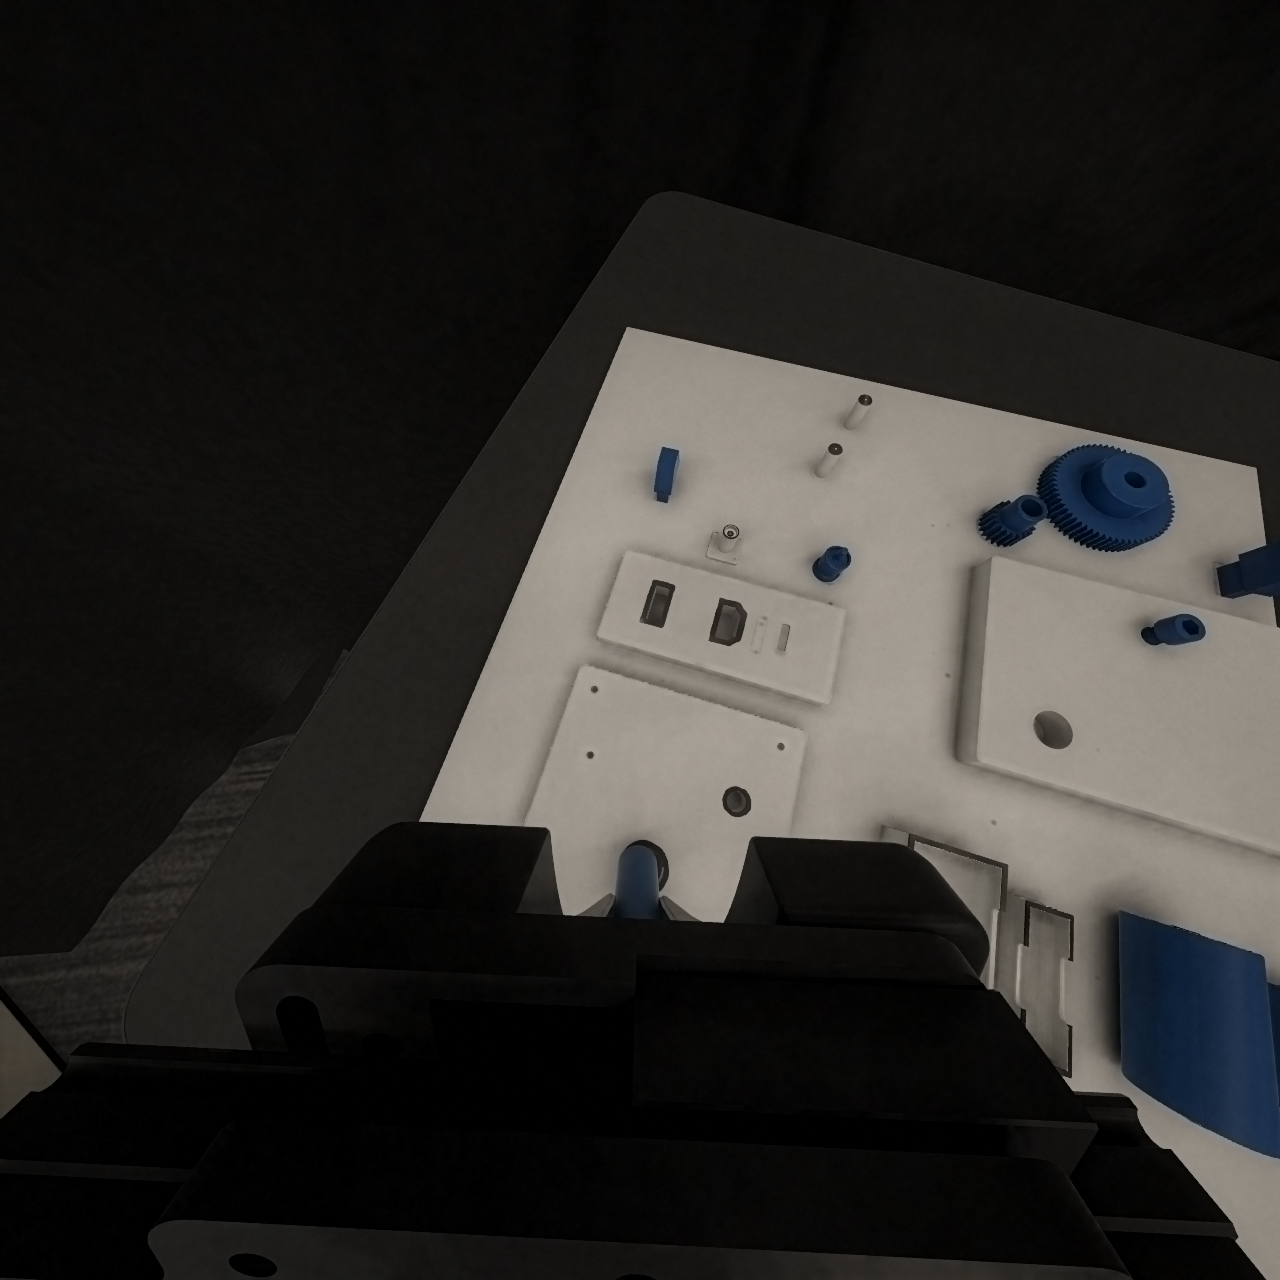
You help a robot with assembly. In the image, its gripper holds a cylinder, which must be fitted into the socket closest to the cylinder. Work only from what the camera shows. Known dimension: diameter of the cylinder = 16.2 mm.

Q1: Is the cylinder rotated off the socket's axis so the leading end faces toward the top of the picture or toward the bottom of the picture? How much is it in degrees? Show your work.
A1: Leading end at (637, 864)
30 mm back along its center line: (636, 910)
If it were straight, that would be at (636, 885)
The difference has a component of 25.9 px toward the bottom of the picture
At about 3.32 px/mm, that's 25.9 / 3.32 = 7.8 mm
Its rear end leans asin(7.8 / 30) = 15° that way, so its leading end points toward the top of the picture
Final answer: up, 15 degrees
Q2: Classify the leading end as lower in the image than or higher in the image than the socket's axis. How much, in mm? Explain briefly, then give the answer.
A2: Leading end at (637, 864), socket at (643, 869)
Gap along the axis ≈ 5.2 mm
Pushed straight in, it lands at (637, 861)
Its miss has a component of 8.0 px toward the top of the picture
Scale that way ≈ 2.62 px/mm
Offset = 8.0 / 2.62 = 3.1 mm
Final answer: higher, 3.1 mm
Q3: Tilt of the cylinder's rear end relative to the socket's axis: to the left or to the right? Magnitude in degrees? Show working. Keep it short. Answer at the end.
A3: Leading end at (637, 864)
30 mm back along its center line: (636, 910)
If it were straight, that would be at (636, 885)
The difference has a component of 0.1 px to the left
At about 2.92 px/mm, that's 0.1 / 2.92 = 0.0 mm
Its rear end leans asin(0.0 / 30) = 0° that way
Final answer: 0 degrees
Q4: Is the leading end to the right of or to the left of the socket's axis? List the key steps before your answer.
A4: Leading end at (637, 864), socket at (643, 869)
Gap along the axis ≈ 5.2 mm
Pushed straight in, it lands at (637, 861)
Its miss has a component of 5.7 px to the left
Scale that way ≈ 2.35 px/mm
Offset = 5.7 / 2.35 = 2.4 mm
Final answer: left
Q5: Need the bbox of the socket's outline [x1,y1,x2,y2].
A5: [623, 846, 663, 891]
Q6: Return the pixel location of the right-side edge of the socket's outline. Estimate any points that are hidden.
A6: (663, 869)
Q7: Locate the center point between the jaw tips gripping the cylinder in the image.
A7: (634, 906)
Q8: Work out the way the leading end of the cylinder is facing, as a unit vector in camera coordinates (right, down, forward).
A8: [0.01, 0.02, 1.00]
